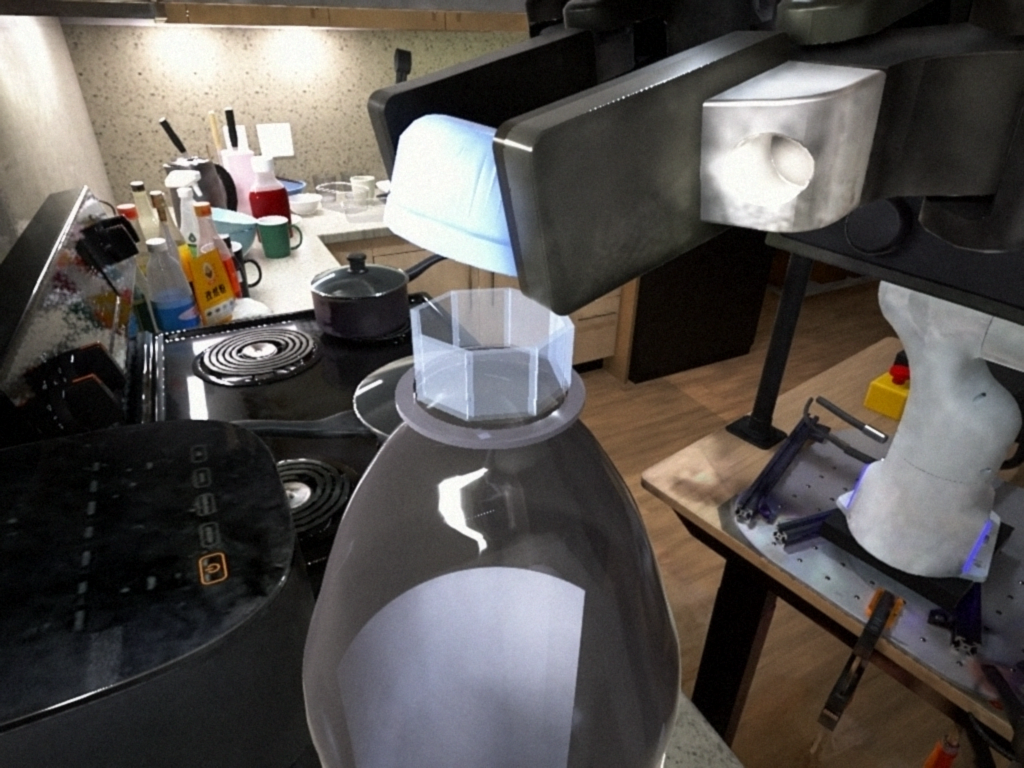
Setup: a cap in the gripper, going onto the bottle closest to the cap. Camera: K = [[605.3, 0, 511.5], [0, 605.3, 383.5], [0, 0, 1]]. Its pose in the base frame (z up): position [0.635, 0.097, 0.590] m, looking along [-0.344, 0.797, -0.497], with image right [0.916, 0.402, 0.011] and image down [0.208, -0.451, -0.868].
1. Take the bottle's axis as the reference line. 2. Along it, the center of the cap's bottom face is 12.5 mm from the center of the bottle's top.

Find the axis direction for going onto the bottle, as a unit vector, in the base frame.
[0.00, 0.00, -1.00]
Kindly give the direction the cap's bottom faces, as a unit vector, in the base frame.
[-0.19, -0.19, -0.96]
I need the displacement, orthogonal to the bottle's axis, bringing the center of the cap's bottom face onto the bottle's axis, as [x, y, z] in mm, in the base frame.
[-2.4, 2.8, 0.0]
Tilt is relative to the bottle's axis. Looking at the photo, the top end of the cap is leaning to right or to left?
right
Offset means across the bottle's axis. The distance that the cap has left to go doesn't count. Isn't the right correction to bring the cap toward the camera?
No
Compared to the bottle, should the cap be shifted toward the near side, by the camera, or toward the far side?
Toward the far side, 3.5 mm.
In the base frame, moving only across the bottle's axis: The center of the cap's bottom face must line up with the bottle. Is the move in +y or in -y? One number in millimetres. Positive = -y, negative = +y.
-2.8
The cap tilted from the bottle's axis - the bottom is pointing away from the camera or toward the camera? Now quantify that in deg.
Toward, 6°
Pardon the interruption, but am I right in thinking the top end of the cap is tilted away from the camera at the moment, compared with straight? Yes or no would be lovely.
Yes
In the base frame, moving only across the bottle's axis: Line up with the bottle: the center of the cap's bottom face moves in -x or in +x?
-x
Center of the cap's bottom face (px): (495, 247)
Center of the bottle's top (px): (489, 317)
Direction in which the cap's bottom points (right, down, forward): [-0.26, 0.89, 0.39]
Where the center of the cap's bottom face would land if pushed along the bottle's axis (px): (495, 326)
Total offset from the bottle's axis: 3.6 mm
